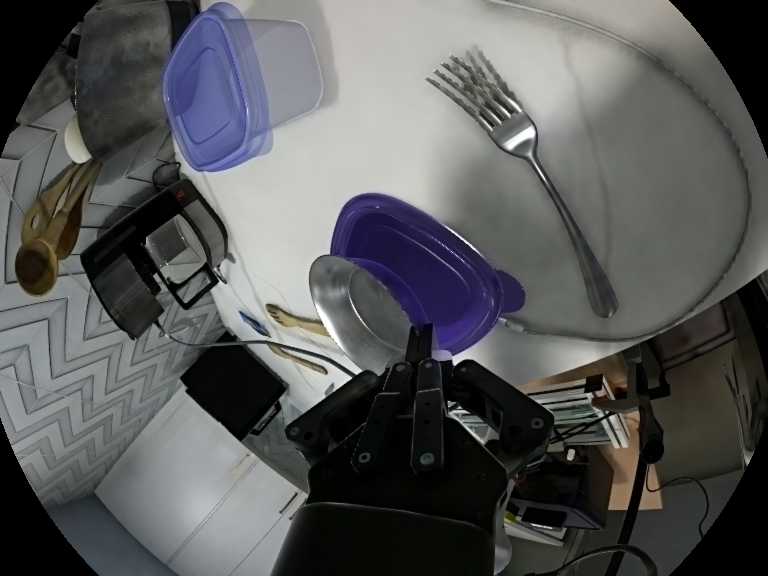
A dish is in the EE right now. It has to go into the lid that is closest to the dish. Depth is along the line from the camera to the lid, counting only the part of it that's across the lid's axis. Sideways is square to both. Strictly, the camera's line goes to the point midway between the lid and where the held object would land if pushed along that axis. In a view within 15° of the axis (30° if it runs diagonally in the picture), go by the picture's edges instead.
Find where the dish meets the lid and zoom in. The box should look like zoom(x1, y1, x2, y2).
zoom(230, 90, 550, 410)
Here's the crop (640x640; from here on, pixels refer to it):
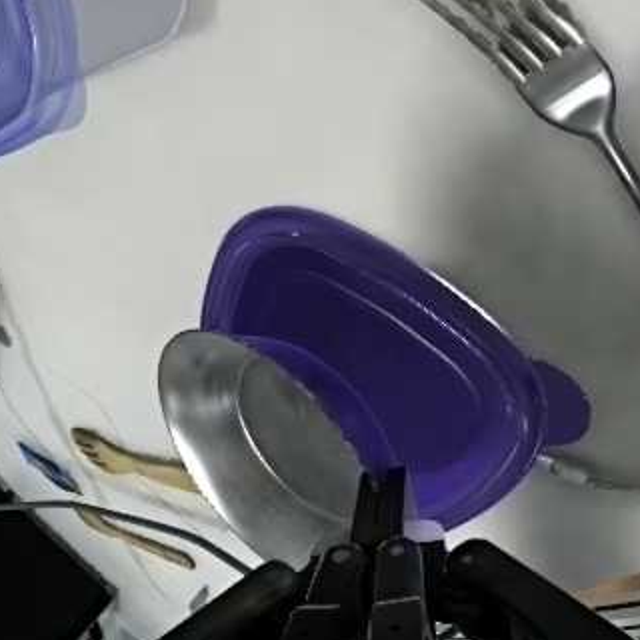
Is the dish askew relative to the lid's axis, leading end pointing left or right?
right
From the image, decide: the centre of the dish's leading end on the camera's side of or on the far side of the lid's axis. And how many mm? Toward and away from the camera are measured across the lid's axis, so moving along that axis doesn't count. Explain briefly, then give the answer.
Leading end at [310, 441], lid at [336, 410]
Gap along the axis ≈ 26.1 mm
Pushed straight in, it lands at [341, 403]
Its miss has a component of 8.4 px towards the camera
Scale that way ≈ 1.31 px/mm
Offset = 8.4 / 1.31 = 6.4 mm
Final answer: camera's side, 6.4 mm
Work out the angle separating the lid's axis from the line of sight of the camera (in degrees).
54°
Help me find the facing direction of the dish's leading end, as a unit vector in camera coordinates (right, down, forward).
[0.67, -0.49, 0.56]
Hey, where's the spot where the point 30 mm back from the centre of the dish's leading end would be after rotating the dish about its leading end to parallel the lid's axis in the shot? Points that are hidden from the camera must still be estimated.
[270, 491]
